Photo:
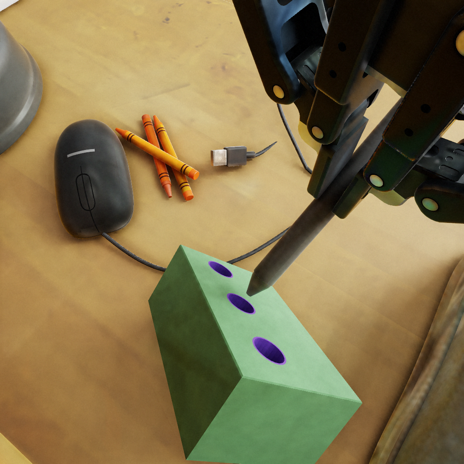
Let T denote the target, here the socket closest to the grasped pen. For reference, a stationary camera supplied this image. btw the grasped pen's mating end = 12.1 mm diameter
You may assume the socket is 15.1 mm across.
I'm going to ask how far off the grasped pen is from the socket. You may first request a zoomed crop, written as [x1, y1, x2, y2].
[200, 210, 350, 360]
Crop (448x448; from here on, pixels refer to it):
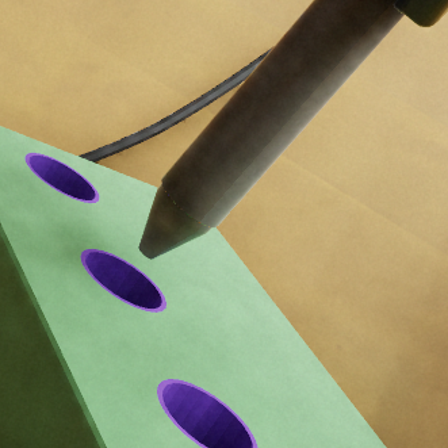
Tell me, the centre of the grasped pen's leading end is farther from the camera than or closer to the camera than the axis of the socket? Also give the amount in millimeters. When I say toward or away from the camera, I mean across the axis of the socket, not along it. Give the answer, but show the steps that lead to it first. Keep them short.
Leading end at (144, 254), socket at (123, 279)
Gap along the axis ≈ 5.6 mm
Pushed straight in, it lands at (127, 280)
Its miss has a component of 0.9 px farther from the camera
Scale that way ≈ 2.14 px/mm
Offset = 0.9 / 2.14 = 0.4 mm
Final answer: 0.4 mm farther
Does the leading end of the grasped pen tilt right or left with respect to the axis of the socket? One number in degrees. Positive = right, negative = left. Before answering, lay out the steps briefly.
Leading end at (144, 254)
50 mm back along its center line: (340, 28)
If it were straight, that would be at (305, 3)
The difference has a component of 43.1 px right
At about 6.4 px/mm, that's 43.1 / 6.4 = 6.7 mm
Its back end leans asin(6.7 / 50) = 8° that way, so its leading end points left
Final answer: -8
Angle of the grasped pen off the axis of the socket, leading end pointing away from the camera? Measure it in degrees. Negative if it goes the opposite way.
2
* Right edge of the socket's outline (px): (161, 305)
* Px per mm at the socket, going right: 5.9
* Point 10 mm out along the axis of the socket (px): (154, 232)
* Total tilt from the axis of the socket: 8°
